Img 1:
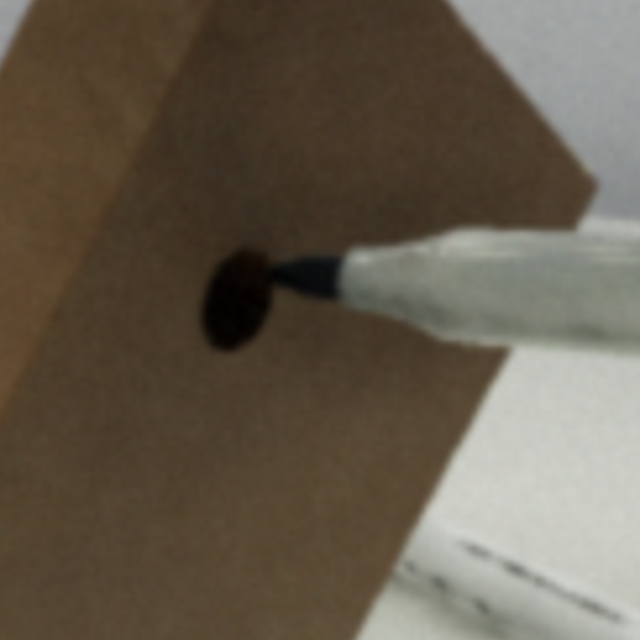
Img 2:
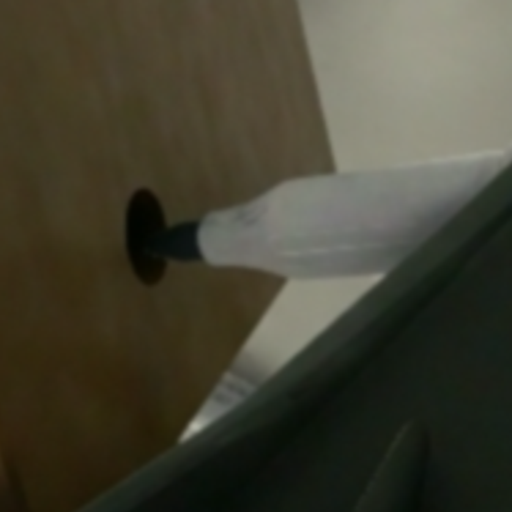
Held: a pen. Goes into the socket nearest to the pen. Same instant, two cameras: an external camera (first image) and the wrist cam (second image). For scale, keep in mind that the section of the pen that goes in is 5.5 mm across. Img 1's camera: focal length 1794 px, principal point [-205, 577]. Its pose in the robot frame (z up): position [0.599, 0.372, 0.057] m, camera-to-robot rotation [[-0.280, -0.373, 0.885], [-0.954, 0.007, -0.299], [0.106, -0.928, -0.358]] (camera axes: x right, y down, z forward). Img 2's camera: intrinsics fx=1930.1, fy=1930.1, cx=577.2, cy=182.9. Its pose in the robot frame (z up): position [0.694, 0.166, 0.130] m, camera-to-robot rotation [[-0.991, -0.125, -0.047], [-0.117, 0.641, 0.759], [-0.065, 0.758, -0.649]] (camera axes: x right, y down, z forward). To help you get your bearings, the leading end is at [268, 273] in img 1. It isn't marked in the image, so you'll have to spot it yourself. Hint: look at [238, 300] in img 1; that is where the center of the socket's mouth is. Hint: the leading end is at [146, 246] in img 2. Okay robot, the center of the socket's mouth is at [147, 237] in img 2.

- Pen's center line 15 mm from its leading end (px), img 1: [455, 285]
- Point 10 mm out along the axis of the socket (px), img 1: [340, 332]
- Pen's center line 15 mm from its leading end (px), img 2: [296, 230]
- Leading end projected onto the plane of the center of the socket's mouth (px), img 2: [134, 247]
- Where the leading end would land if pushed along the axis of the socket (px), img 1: [257, 270]
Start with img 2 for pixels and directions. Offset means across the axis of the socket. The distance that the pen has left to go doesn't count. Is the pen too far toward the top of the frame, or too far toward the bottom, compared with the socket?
Too far toward the bottom
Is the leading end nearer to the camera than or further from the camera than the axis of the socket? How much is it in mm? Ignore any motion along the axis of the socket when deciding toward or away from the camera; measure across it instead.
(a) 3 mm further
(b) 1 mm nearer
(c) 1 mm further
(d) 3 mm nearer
d
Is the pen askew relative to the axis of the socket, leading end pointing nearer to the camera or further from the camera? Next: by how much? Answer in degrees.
14° further
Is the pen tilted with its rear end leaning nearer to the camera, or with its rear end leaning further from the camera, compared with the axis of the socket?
Nearer
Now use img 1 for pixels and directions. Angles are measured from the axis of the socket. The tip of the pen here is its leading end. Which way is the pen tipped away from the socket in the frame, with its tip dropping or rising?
dropping
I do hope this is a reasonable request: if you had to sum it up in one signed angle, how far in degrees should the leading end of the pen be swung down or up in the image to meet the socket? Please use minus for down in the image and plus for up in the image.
+11°
